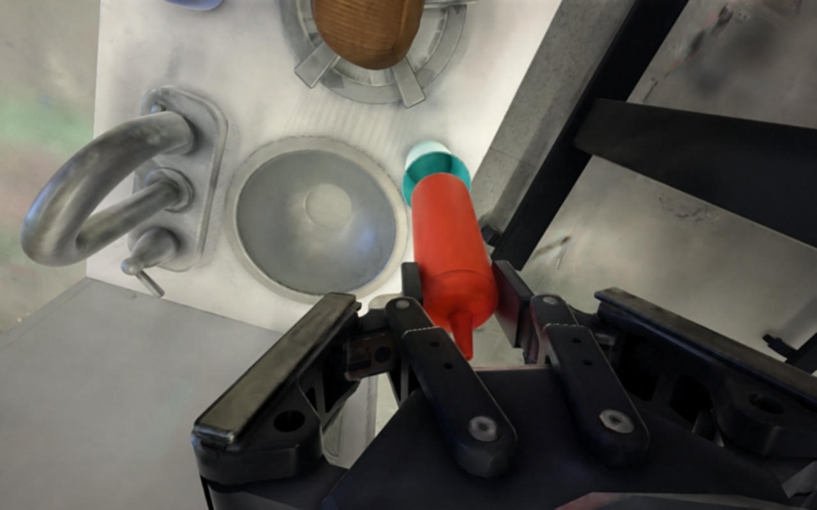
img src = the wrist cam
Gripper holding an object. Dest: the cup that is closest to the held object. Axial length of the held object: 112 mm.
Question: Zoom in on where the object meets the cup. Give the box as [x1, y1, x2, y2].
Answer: [320, 80, 600, 360]
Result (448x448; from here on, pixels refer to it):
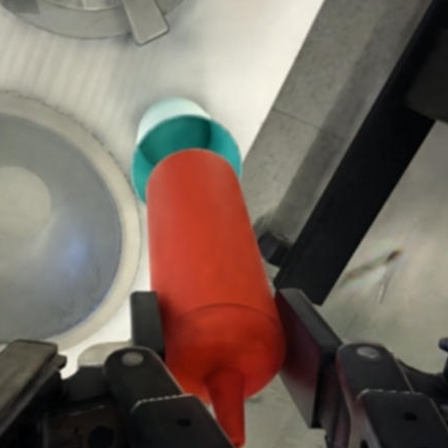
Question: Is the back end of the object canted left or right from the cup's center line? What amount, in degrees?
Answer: left, 5 deg
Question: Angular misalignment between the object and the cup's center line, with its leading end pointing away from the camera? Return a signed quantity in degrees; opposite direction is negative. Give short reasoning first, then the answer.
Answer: Leading end at [192, 189]
50 mm back along its center line: [206, 273]
If it were straight, that would be at [209, 242]
The difference has a component of 30.2 px away from the camera
At about 2.98 px/mm, that's 30.2 / 2.98 = 10.1 mm
Its back end leans asin(10.1 / 50) = 12° that way, so its leading end points toward the camera
Answer: -12
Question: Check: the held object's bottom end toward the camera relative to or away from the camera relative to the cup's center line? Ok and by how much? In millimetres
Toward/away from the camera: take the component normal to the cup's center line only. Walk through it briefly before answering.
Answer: Leading end at [192, 189], cup at [186, 170]
Gap along the axis ≈ 42.2 mm
Pushed straight in, it lands at [181, 158]
Its miss has a component of 13.8 px toward the camera
Scale that way ≈ 2.23 px/mm
Offset = 13.8 / 2.23 = 6.2 mm
Answer: toward, 6.2 mm
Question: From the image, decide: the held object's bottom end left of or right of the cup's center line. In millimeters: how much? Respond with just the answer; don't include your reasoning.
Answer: left, 0.3 mm
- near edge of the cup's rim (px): [169, 119]
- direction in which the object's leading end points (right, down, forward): [-0.02, -0.63, 0.77]
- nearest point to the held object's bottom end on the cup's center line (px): [197, 203]
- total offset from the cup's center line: 6.2 mm
